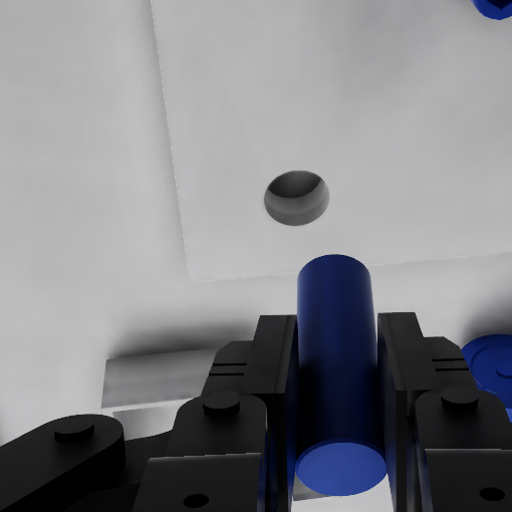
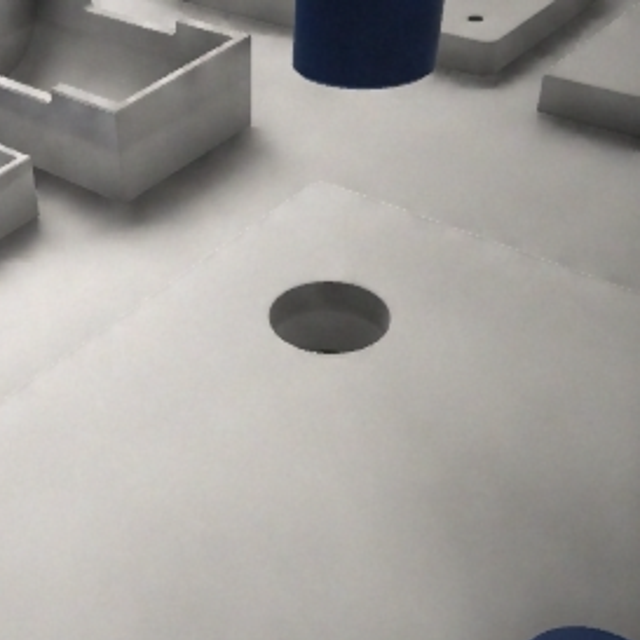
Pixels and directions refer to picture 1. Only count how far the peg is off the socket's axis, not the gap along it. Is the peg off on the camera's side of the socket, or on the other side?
the camera's side
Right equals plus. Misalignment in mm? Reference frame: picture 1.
4.5 mm
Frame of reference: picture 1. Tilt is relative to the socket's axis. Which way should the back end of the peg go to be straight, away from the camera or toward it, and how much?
Toward the camera, 2 degrees.
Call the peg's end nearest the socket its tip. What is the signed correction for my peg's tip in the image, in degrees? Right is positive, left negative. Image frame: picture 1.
-7°
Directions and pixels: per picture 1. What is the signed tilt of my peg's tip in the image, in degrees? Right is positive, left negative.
7°
